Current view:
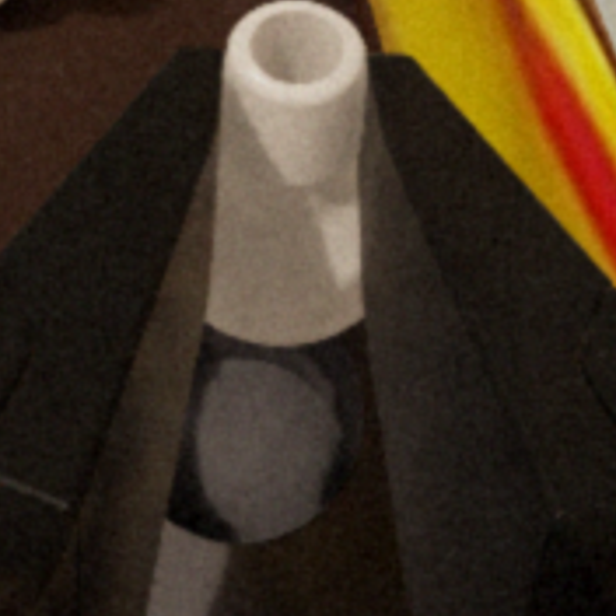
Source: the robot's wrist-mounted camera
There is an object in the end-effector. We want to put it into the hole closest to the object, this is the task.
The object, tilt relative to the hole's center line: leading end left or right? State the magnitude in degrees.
0°
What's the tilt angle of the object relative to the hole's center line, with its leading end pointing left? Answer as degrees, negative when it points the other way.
0
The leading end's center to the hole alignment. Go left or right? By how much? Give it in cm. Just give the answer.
0.2 cm left
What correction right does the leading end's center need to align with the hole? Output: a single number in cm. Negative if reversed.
-0.2
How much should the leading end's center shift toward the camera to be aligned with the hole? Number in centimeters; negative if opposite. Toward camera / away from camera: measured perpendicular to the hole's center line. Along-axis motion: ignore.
0.9
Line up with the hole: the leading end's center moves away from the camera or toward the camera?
Toward
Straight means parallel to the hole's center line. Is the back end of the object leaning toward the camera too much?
No
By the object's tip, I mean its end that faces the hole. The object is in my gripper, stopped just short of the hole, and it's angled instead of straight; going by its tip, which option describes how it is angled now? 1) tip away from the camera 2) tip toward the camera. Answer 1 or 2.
2
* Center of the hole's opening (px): (242, 405)
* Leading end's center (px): (279, 231)
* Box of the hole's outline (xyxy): [117, 289, 362, 543]
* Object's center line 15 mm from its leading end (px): (288, 140)
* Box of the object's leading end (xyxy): [160, 132, 398, 349]
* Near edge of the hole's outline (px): (229, 543)
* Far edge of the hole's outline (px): (252, 289)
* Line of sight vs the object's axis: 33°
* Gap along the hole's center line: 2.0 cm
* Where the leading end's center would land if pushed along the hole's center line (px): (270, 326)
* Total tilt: 2°
